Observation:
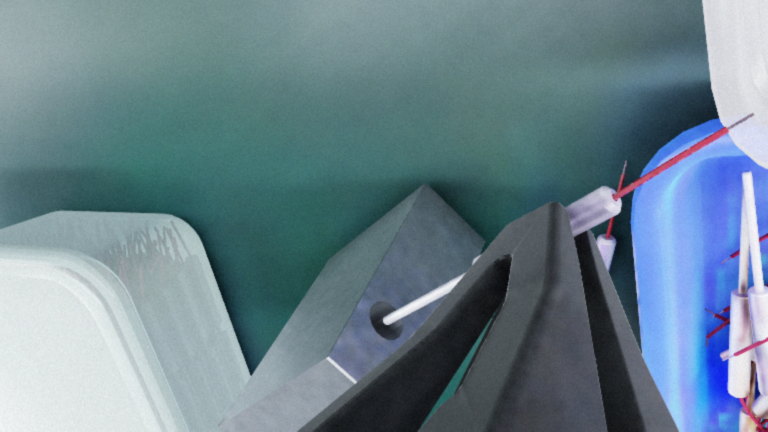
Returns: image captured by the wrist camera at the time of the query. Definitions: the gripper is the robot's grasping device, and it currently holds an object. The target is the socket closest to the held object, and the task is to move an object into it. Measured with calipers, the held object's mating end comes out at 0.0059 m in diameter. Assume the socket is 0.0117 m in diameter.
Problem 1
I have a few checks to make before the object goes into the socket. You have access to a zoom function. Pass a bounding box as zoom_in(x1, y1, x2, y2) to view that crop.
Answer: zoom_in(280, 220, 480, 420)
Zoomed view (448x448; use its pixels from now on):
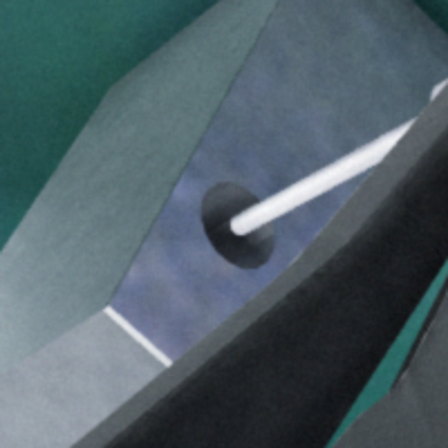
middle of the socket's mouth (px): (238, 224)
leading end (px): (236, 227)
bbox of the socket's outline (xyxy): [201, 181, 274, 269]
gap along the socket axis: 0.85 cm
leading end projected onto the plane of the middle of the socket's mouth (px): (192, 254)
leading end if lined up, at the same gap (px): (281, 197)
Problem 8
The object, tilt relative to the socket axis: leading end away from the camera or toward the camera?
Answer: away
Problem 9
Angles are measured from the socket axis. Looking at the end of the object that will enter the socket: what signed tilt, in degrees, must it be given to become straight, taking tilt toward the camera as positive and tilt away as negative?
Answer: 4.9°
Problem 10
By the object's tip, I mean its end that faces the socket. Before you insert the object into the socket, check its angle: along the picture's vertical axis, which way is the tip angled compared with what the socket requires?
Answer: Up
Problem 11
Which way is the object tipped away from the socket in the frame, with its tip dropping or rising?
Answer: rising
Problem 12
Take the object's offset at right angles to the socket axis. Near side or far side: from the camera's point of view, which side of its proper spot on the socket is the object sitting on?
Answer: Near side
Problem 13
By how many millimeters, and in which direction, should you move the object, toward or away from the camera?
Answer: 9.5 mm away from the camera
